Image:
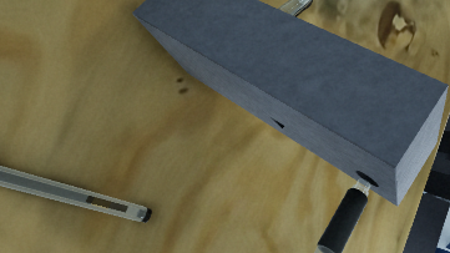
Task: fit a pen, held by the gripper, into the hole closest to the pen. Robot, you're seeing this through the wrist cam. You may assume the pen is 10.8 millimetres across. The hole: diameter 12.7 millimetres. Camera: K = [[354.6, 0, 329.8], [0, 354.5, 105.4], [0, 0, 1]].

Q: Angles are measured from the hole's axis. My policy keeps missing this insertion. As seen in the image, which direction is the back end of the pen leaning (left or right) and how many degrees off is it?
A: Right, 5 degrees
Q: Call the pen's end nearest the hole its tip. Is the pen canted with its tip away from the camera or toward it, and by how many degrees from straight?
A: Tip away from the camera, 18°
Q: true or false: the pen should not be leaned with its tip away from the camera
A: true
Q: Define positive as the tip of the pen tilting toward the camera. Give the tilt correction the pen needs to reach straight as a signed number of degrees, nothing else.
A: 18
